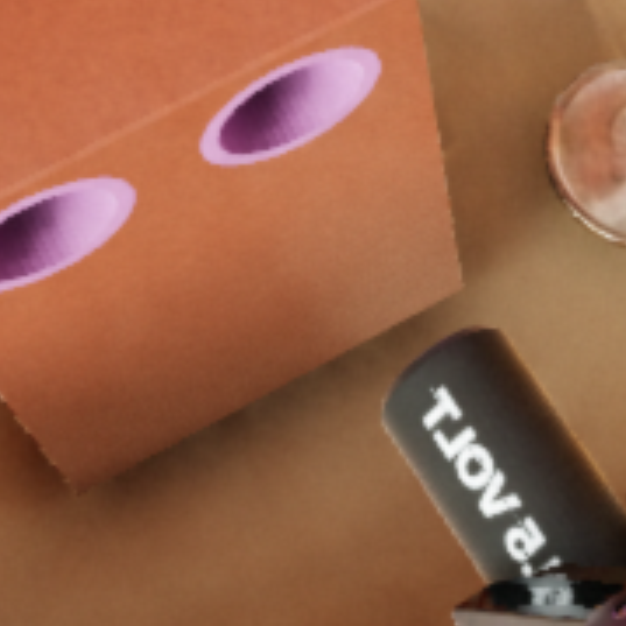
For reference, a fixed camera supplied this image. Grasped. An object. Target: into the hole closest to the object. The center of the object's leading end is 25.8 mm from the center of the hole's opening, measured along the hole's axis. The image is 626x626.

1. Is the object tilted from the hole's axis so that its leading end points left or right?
left

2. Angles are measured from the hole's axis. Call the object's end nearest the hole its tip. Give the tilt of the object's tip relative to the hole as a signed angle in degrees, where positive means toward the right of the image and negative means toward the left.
-6°

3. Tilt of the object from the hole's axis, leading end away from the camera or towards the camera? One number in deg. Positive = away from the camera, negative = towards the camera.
2

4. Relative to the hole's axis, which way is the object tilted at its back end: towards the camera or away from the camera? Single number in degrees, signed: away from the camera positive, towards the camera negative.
-2
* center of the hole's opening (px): x=291, y=107
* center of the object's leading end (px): x=436, y=366
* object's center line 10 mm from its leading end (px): x=505, y=464
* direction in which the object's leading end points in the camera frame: [-0.58, -0.72, 0.37]
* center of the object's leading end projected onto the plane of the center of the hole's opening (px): x=294, y=106
